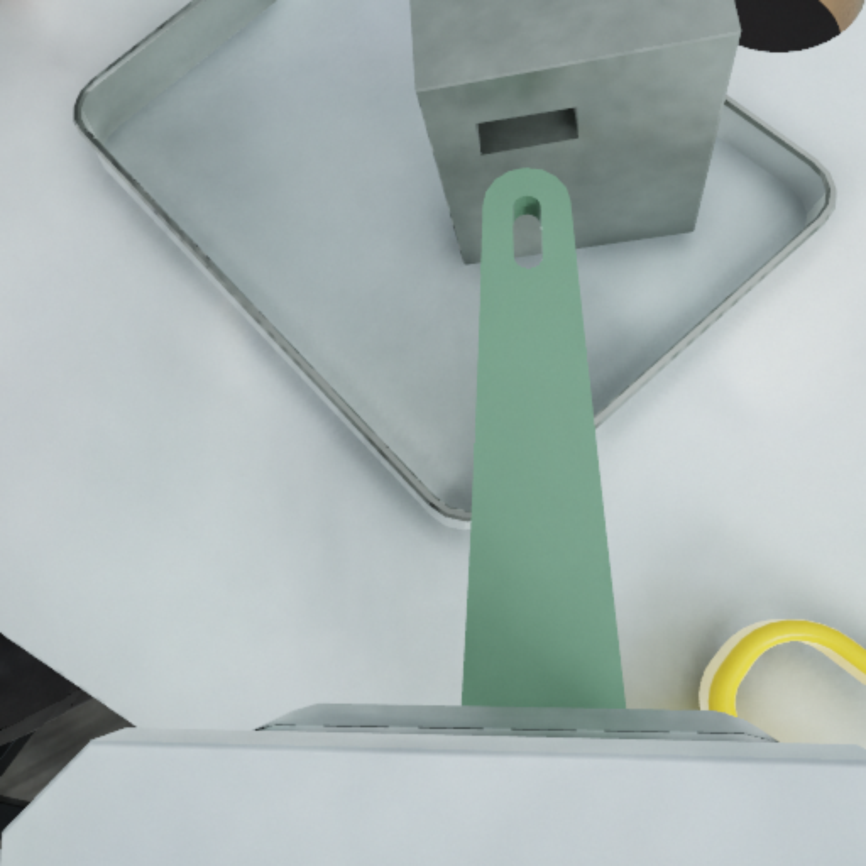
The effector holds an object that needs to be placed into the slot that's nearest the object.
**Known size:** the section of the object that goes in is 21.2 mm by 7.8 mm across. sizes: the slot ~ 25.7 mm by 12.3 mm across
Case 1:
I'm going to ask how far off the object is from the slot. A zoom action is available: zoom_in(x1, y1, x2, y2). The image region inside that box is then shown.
zoom_in(300, 0, 760, 460)
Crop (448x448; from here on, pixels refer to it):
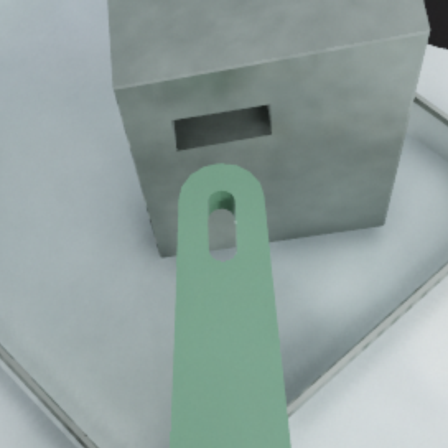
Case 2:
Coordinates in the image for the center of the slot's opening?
(222, 128)
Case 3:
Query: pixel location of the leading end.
(220, 173)
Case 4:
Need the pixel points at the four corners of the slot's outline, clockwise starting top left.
(170, 120), (271, 103), (271, 135), (176, 151)
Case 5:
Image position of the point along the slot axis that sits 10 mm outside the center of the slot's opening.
(225, 159)
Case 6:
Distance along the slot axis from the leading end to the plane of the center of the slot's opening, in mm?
15 mm
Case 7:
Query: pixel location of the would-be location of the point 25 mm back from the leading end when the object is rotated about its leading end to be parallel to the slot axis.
(229, 258)
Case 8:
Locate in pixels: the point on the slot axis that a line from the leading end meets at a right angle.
(227, 176)
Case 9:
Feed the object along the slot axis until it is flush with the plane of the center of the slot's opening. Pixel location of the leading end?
(214, 125)
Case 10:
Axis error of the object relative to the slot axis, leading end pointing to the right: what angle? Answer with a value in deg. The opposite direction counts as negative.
4
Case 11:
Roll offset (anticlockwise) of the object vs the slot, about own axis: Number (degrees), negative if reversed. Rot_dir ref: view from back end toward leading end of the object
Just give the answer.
-4
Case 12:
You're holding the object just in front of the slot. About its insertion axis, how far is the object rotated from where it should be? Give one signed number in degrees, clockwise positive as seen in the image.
+4°
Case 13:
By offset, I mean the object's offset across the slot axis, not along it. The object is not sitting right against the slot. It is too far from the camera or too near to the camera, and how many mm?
Too near to the camera, by 2 mm.
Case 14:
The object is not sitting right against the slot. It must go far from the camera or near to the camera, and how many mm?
Far from the camera, by 2 mm.
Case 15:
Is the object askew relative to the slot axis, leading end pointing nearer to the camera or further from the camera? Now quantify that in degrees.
1° further
